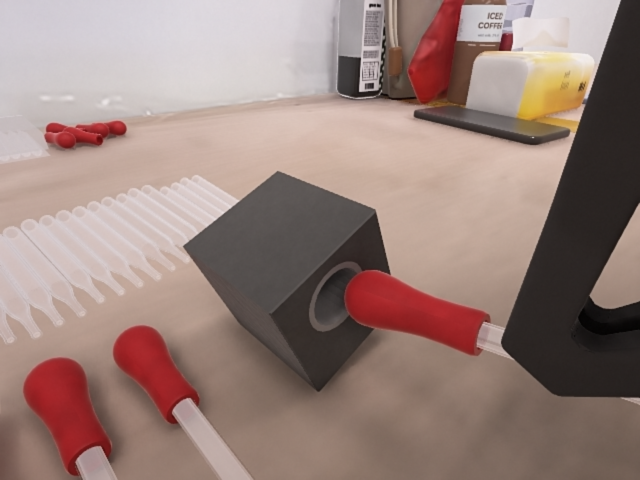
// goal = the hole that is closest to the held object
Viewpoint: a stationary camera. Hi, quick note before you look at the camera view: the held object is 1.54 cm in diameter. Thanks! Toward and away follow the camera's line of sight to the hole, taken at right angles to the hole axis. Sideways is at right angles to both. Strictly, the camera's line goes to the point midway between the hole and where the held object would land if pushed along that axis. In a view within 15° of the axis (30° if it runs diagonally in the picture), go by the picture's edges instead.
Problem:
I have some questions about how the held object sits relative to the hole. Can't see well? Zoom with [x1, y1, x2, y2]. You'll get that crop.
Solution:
[210, 150, 540, 480]
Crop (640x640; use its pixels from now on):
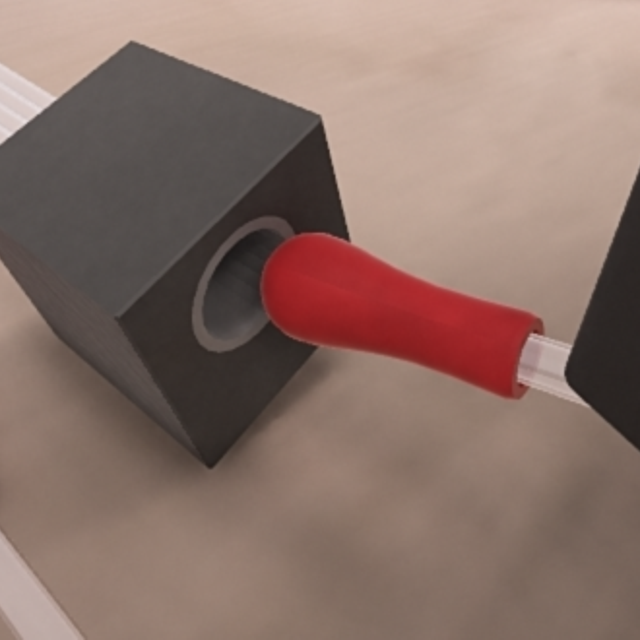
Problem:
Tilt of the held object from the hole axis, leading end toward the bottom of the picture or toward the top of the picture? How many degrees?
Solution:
Down, 10.2°
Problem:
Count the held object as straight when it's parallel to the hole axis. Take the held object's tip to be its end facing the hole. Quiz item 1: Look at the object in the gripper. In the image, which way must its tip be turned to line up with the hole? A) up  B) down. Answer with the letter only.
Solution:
A
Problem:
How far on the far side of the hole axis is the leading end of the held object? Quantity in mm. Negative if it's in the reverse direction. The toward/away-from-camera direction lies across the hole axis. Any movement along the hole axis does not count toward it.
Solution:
1.7
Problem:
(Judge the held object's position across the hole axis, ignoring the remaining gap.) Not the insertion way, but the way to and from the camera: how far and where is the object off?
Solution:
1.7 mm too far from the camera
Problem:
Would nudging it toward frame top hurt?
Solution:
Yes
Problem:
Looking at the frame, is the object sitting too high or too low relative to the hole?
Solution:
Too high
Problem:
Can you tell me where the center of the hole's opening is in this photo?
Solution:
(247, 285)
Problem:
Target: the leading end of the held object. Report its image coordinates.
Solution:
(271, 272)
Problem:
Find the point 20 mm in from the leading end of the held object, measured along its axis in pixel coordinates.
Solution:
(393, 313)
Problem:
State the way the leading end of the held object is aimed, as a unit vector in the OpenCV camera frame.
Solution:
[-0.76, -0.19, 0.63]
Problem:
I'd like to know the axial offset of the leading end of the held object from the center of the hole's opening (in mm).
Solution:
1.4 mm
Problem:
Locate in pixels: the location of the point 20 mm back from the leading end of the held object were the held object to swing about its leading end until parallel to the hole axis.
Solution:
(383, 339)
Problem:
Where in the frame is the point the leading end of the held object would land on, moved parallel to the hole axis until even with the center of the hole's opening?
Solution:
(264, 268)
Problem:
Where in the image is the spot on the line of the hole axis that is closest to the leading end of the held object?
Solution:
(254, 289)
